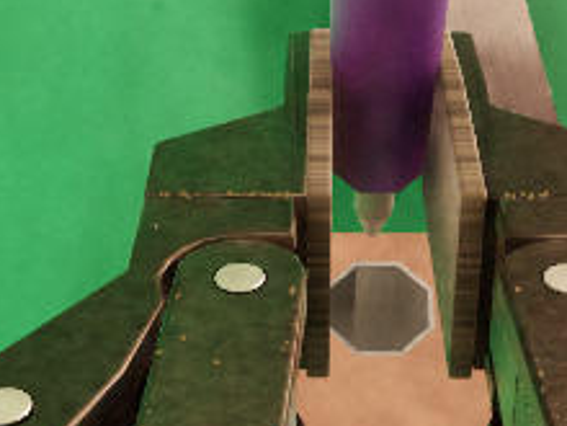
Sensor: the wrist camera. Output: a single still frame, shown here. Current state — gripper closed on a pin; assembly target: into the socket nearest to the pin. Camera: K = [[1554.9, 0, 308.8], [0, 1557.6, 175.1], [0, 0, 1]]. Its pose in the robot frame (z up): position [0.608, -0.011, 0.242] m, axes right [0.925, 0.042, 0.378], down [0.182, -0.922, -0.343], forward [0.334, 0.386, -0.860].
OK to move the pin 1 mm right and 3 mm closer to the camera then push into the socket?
No. Tilt the pin's rear end 5 degrees farther from the camera, pivoting on its leading end. Then make that move, and push it straight in.

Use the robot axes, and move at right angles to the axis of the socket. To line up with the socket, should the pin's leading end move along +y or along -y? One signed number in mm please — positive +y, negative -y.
-3

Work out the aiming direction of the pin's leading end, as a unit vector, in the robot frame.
[0.38, -0.17, -0.91]

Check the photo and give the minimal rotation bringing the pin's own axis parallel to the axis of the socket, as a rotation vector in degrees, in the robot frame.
[-5, 0, -2]

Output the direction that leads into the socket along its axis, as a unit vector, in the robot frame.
[0.37, -0.26, -0.89]

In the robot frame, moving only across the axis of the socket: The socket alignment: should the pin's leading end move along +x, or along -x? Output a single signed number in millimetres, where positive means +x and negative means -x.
1
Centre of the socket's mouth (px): (378, 307)
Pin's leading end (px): (371, 231)
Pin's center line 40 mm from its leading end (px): (386, 24)
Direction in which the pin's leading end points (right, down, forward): [0.00, 0.54, 0.84]

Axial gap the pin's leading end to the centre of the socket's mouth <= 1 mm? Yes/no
No
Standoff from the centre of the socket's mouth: 12 mm
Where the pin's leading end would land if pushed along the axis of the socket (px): (368, 285)
